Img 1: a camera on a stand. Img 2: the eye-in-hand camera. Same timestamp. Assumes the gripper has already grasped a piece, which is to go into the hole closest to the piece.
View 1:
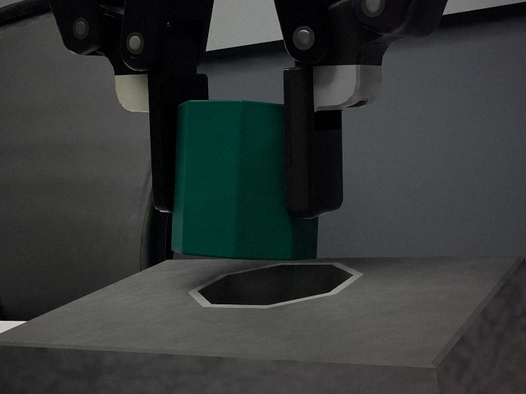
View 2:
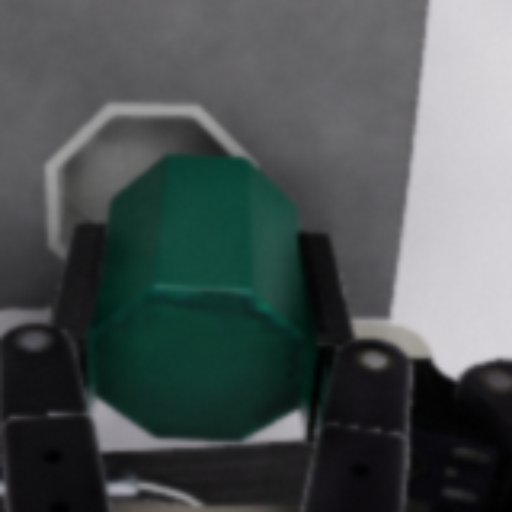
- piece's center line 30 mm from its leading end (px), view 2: x=199, y=334
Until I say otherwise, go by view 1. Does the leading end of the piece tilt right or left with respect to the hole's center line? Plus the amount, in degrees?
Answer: left, 10°
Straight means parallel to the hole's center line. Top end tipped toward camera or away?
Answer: away
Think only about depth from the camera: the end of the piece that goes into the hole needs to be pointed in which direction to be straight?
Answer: Away from the camera
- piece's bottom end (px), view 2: x=202, y=232
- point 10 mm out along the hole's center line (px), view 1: x=270, y=246
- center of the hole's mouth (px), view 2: x=151, y=206
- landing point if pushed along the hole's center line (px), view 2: x=200, y=217
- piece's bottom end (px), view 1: x=243, y=254
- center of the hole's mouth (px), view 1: x=275, y=283
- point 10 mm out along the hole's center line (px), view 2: x=153, y=226
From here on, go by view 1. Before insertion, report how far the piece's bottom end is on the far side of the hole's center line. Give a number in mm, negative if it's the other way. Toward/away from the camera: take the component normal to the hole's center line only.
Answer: +7.3
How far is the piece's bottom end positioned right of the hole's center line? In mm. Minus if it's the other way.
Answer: -7.4
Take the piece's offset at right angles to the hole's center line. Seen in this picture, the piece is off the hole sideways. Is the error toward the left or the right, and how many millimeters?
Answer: Toward the left, 7.4 mm
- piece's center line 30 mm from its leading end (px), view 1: x=249, y=144
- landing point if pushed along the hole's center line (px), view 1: x=246, y=280
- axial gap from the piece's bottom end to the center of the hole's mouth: 7.2 mm
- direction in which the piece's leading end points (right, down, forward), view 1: [-0.05, 1.00, -0.01]
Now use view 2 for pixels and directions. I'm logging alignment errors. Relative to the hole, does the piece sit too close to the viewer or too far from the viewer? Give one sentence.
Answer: It sits too far from the viewer.
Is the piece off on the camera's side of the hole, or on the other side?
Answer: the other side
